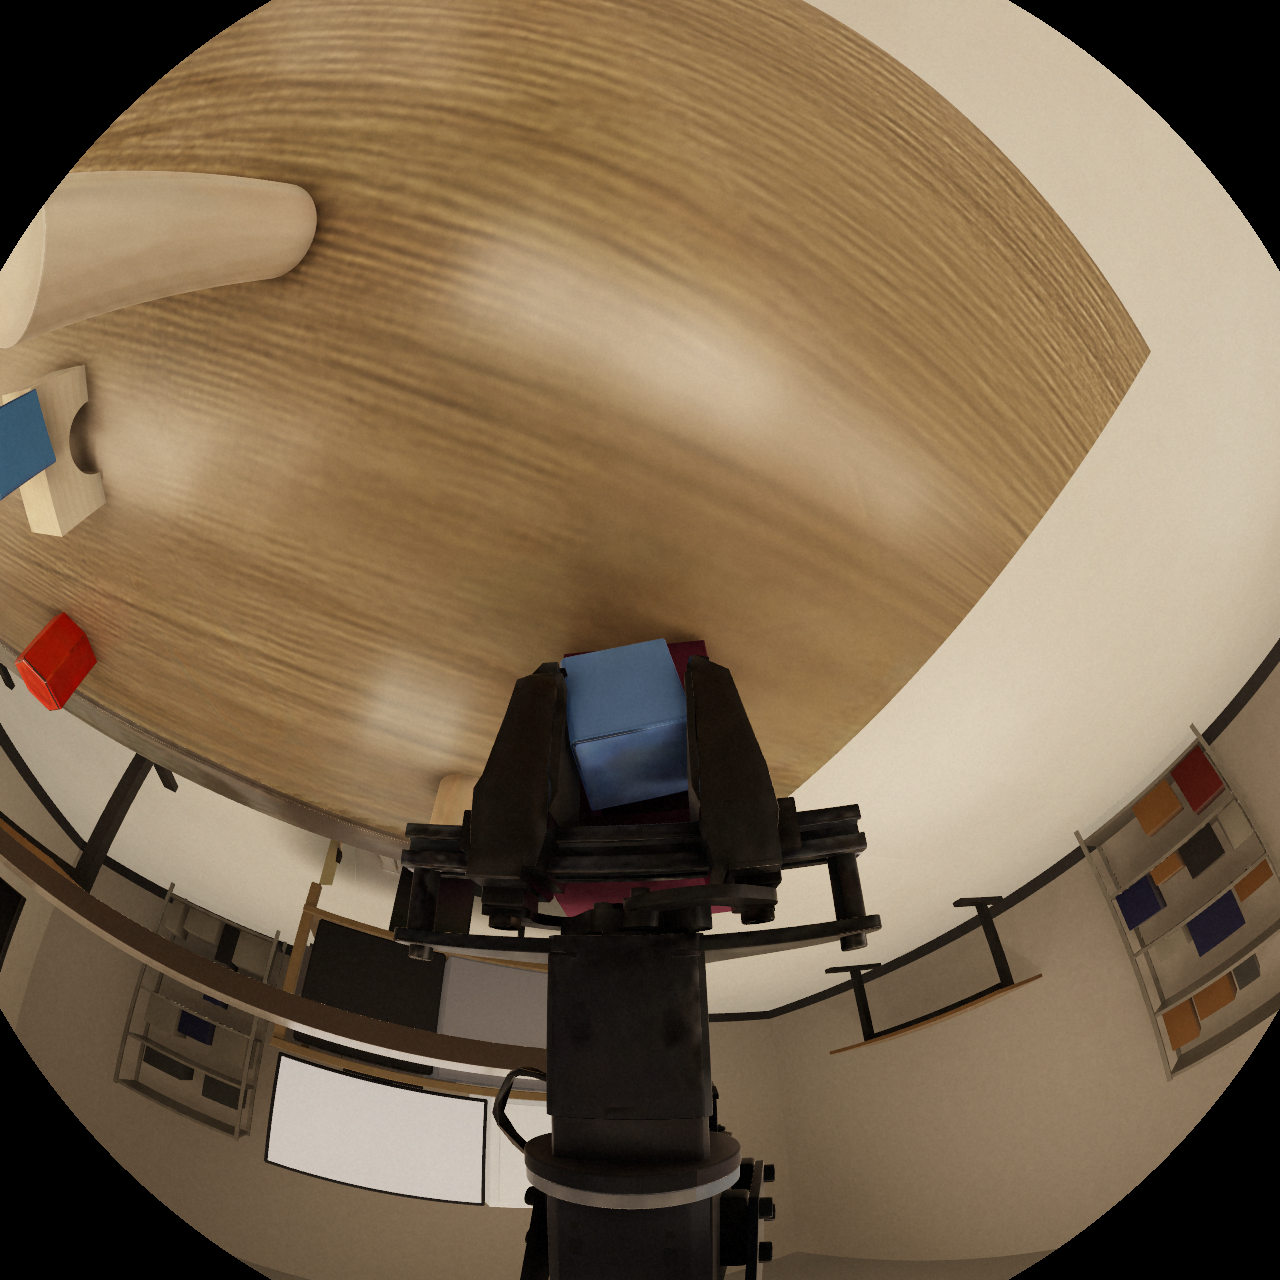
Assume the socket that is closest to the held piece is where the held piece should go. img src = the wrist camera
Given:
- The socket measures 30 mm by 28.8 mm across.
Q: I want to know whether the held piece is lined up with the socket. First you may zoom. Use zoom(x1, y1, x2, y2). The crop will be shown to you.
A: zoom(520, 590, 780, 850)
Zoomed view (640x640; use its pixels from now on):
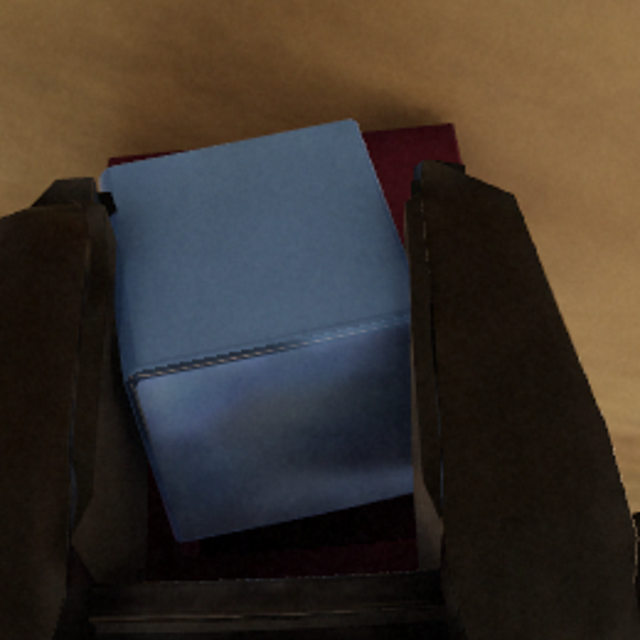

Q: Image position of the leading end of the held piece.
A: (280, 417)

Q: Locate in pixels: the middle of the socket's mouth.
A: (305, 439)

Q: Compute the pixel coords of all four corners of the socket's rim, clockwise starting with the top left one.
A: (183, 353), (415, 331), (445, 535), (179, 558)

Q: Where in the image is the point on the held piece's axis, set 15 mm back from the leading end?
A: (264, 332)

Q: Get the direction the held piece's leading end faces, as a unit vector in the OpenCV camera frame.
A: [0.10, 0.76, 0.64]

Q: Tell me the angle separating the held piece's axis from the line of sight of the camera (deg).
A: 37.3

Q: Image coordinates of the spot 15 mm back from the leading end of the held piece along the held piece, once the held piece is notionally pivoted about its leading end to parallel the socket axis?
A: (265, 331)

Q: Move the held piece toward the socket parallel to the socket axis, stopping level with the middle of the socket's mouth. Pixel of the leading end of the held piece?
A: (283, 435)

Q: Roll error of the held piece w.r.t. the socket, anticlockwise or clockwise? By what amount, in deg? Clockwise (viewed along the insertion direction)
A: 8.6° anticlockwise

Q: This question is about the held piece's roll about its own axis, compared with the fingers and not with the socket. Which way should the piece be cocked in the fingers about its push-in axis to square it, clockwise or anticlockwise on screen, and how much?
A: clockwise, 10.7°

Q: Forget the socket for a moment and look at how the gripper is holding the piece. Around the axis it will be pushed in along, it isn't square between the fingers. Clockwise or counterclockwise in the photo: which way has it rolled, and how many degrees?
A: counterclockwise, 10.7 degrees

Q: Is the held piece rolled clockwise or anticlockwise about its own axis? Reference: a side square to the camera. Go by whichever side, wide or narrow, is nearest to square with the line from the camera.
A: Anticlockwise

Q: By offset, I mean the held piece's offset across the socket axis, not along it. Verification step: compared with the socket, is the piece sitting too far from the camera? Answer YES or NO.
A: YES

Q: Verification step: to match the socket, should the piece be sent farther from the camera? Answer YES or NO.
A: NO

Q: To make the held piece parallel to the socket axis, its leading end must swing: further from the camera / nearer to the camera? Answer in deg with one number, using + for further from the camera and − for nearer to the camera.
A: -0.7

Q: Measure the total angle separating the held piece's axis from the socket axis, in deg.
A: 0.9
